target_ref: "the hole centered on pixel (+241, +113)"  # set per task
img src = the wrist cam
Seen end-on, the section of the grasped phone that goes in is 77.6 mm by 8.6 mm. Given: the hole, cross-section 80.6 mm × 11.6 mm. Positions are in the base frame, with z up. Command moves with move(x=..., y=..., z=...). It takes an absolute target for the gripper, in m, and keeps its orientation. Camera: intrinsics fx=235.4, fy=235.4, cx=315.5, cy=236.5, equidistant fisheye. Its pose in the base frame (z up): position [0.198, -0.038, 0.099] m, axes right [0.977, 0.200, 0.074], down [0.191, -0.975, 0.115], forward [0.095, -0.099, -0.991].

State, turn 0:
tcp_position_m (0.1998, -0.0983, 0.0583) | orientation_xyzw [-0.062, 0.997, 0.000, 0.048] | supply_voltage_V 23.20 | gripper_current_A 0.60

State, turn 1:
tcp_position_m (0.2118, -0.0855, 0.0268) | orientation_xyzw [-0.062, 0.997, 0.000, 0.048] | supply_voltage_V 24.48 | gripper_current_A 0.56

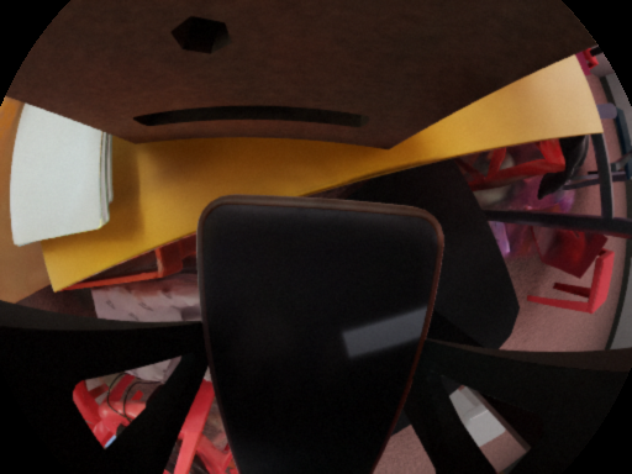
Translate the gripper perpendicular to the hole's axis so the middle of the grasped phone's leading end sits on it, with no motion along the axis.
move(x=0.1844, y=-0.0893, z=0.0247)
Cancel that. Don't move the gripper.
move(x=0.2118, y=-0.0855, z=0.0268)
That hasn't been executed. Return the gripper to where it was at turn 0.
move(x=0.1998, y=-0.0983, z=0.0583)
